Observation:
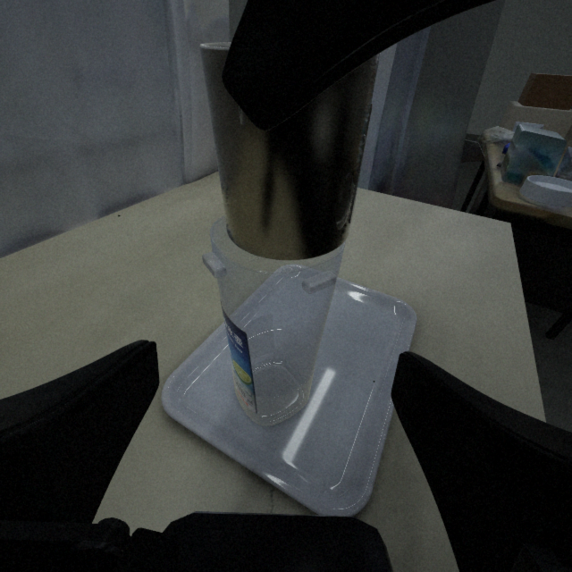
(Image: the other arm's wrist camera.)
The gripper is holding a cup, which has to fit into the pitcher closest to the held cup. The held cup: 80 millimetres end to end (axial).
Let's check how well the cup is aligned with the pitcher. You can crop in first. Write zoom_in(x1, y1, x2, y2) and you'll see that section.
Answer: zoom_in(170, 100, 430, 360)
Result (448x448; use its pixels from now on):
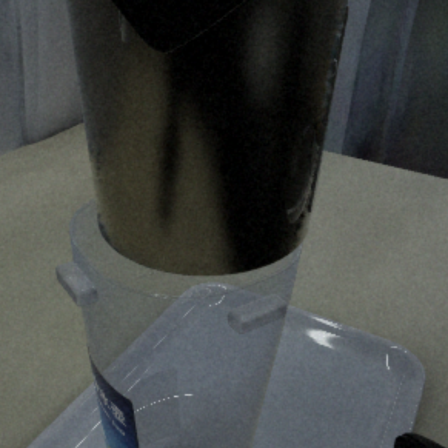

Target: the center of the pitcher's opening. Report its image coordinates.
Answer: (184, 227)

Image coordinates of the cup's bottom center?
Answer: (203, 215)

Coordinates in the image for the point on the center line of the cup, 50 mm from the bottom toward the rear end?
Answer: (205, 50)

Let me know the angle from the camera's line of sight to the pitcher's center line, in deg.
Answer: 62 degrees

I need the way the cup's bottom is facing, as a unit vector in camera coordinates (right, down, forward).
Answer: [-0.01, 0.75, 0.66]

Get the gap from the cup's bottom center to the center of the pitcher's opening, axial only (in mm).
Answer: 6 mm

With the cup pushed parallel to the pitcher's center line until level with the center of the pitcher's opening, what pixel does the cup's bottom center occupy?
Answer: (202, 232)

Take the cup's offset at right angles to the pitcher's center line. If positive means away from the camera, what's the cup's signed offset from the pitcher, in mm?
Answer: -2 mm

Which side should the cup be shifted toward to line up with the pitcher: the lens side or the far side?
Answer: the far side

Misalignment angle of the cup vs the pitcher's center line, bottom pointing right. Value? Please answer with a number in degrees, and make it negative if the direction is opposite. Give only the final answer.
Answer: 3

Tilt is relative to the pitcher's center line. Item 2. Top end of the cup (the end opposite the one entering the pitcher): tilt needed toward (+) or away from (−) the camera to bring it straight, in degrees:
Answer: -3°

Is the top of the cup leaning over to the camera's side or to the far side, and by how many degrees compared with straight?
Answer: To the camera's side, 3 degrees.
